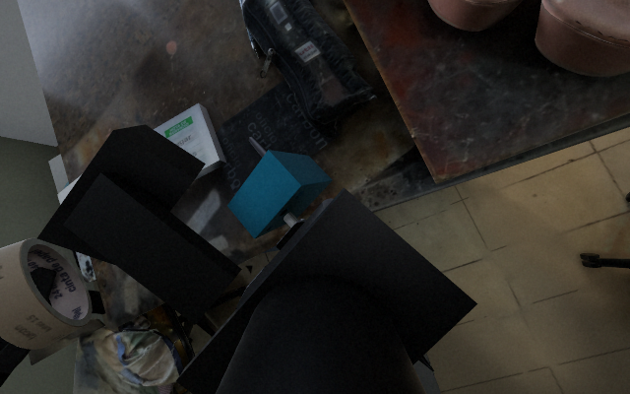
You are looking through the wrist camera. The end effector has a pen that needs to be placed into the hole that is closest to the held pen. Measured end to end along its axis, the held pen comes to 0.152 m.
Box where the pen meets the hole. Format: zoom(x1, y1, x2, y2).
zoom(250, 170, 350, 270)
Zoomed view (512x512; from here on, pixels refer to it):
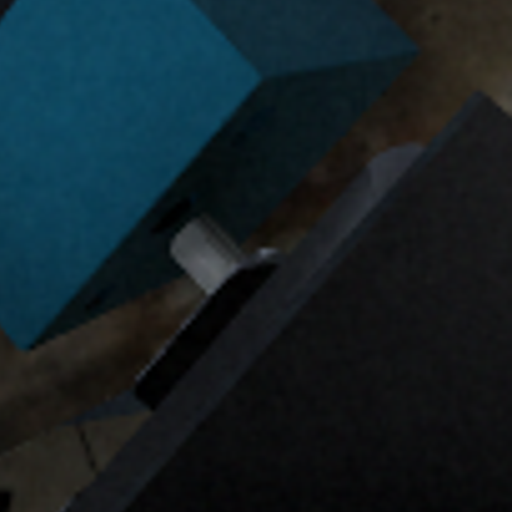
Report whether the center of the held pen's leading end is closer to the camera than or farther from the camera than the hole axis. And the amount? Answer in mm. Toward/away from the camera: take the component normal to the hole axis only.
Can't tell exactly from this view: probably between 13.0 mm closer and 5.0 mm farther. A closer look or another angle would help.
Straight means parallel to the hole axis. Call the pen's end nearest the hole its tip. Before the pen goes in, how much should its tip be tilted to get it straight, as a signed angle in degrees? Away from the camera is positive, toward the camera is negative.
-12°
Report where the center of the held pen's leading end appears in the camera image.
(192, 235)
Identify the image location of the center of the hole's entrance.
(174, 214)
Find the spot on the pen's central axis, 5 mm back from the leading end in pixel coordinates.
(209, 253)
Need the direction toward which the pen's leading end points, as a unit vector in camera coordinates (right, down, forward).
[-0.68, -0.64, 0.37]
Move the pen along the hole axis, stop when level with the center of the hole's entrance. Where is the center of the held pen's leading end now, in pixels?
(174, 215)
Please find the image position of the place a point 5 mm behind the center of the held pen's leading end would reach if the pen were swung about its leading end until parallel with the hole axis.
(210, 255)
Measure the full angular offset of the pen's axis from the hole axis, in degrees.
12
